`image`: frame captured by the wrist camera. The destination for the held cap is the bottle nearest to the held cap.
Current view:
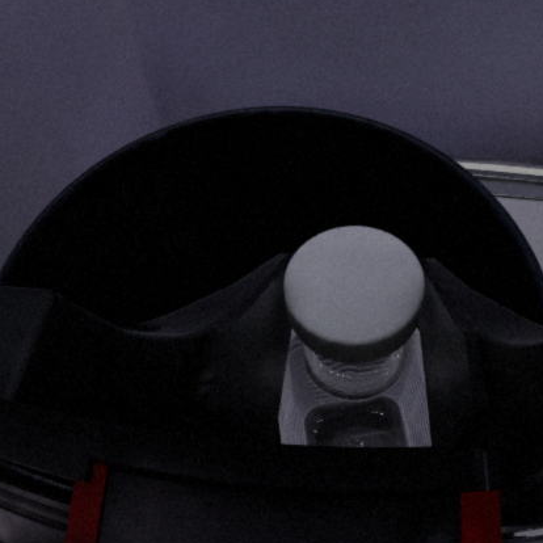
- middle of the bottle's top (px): (353, 332)
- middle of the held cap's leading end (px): (354, 302)
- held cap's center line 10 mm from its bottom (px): (354, 283)
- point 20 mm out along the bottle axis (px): (352, 306)
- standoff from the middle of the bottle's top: 32.1 mm
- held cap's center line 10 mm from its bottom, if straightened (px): (354, 284)
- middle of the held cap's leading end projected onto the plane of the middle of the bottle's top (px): (355, 345)
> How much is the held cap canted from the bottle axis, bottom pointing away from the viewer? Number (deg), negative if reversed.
-2
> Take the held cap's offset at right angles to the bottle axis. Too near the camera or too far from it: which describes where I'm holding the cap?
Too near the camera.
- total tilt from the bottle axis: 2°
